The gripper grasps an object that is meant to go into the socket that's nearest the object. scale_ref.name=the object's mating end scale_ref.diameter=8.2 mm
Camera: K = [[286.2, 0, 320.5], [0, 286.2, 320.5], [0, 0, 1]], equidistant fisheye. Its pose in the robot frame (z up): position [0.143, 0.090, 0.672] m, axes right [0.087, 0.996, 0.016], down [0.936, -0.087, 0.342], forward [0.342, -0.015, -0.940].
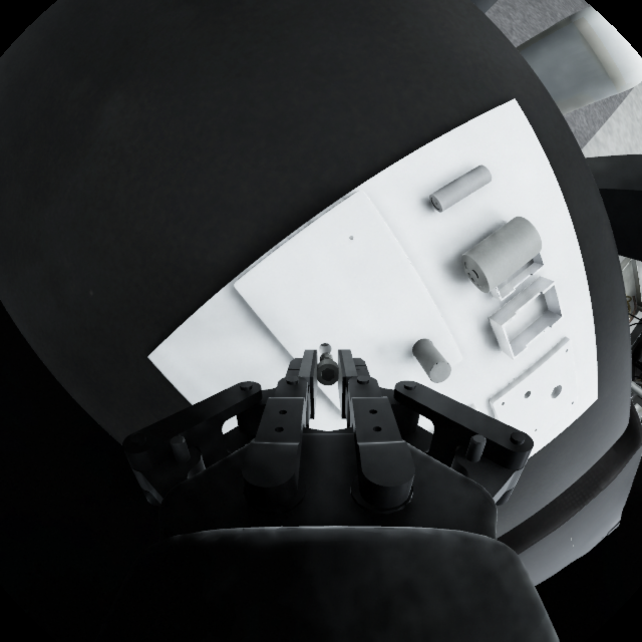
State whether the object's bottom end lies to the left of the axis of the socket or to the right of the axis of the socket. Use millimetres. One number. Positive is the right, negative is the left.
0.5

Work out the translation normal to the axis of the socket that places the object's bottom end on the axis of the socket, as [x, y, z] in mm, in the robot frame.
[4.6, -0.5, 0.0]

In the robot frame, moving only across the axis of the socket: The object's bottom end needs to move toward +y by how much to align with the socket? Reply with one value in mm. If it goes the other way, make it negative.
-0.5

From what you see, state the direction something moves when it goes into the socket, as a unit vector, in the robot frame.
[0.00, 0.00, -1.00]

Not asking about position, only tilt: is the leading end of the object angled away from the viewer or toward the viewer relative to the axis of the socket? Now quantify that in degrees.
away, 9°

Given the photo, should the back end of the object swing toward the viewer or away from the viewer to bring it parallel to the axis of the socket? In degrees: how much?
away, 9°

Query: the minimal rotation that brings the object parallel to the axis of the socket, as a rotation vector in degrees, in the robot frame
[1, 9, 0]

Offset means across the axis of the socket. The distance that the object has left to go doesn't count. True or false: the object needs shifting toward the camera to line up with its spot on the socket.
False

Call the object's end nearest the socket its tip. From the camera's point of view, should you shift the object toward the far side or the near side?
The far side
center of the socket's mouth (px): (325, 349)
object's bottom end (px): (326, 358)
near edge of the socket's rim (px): (324, 343)
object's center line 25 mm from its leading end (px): (327, 372)
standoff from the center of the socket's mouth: 23.4 mm
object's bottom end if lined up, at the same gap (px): (326, 365)
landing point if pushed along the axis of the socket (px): (325, 343)
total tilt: 9°
